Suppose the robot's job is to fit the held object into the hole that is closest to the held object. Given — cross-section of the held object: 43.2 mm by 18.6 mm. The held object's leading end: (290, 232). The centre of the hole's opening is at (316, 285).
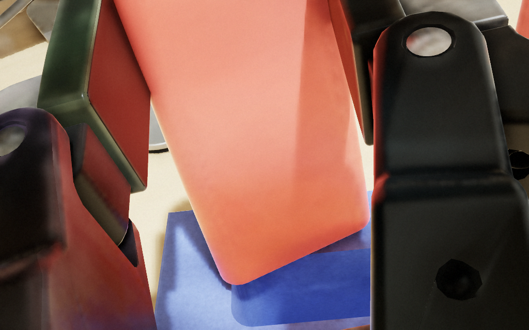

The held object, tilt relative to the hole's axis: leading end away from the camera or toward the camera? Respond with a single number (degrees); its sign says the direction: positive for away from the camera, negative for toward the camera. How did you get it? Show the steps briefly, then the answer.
If it were straight, the held object would be seen about 39° from end-on
It's seen about 39° from end-on
Its upper end leans 39 - 39 = 0°
So: 0

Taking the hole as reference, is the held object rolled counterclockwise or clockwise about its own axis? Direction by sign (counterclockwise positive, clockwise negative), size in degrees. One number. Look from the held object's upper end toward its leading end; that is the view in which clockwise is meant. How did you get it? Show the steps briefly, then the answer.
Across its leading end, its midline runs from (216, 266) to (361, 199)
Matched to the hole, that would run from (212, 243) to (370, 220)
So it's rolled about 21° counterclockwise
So: 21

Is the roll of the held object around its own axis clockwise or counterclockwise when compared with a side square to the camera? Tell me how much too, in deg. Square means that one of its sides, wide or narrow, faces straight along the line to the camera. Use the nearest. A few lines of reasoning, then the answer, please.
Across its leading end, its midline runs from (216, 266) to (361, 199)
Square to the camera, that would run from (213, 254) to (367, 210)
So it's rolled about 11° counterclockwise
So: 11° counterclockwise

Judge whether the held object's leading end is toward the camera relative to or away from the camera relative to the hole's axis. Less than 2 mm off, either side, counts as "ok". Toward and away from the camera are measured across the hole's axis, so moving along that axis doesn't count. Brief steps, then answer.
Leading end at (290, 232), hole at (316, 285)
Gap along the axis ≈ 7.8 mm
Pushed straight in, it lands at (293, 250)
Its miss has a component of 38.5 px away from the camera
Scale that way ≈ 3.05 px/mm
Offset = 38.5 / 3.05 = 12.6 mm
So: away

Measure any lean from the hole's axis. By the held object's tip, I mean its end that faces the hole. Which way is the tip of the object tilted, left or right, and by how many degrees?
Right, 4 degrees

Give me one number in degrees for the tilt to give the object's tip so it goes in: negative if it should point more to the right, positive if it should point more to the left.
+4°

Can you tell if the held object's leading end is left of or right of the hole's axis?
left

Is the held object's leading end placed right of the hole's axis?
no

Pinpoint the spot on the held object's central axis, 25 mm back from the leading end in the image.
(272, 169)

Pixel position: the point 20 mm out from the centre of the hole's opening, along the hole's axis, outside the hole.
(309, 238)

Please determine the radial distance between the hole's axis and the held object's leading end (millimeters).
13.5
